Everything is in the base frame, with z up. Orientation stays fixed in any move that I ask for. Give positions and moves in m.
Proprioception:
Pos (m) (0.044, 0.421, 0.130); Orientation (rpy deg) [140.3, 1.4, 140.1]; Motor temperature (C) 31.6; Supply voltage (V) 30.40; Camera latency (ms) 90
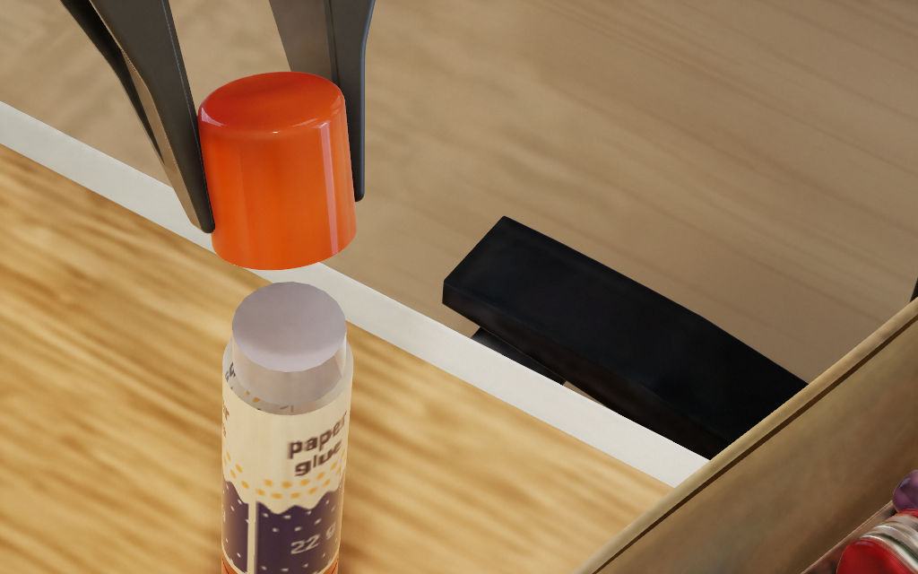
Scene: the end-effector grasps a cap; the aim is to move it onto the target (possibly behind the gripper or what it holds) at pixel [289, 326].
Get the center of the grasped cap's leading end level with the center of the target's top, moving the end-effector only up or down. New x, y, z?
(0.044, 0.421, 0.105)
